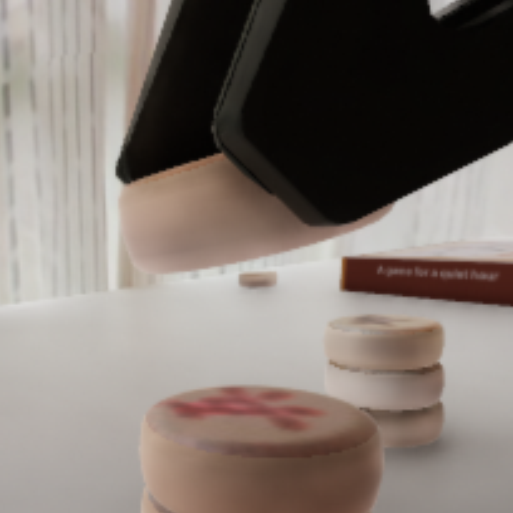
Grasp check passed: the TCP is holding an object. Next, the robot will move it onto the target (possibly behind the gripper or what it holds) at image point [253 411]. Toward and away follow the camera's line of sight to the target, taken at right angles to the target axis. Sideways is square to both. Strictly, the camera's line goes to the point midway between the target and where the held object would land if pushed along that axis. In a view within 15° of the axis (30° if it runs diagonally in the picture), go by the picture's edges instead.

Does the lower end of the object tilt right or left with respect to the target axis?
Right
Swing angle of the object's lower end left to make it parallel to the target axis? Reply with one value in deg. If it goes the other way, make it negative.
11
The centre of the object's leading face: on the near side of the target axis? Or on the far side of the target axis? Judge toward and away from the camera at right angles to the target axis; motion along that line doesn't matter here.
Near side
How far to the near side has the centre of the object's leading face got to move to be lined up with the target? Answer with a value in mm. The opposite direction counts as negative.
-2.1
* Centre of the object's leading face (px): [255, 244]
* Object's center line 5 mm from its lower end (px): [247, 198]
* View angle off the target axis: 71°
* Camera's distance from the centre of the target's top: 7.8 cm
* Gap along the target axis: 19.8 mm
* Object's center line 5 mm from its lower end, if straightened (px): [256, 197]
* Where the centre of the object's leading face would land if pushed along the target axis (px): [253, 417]
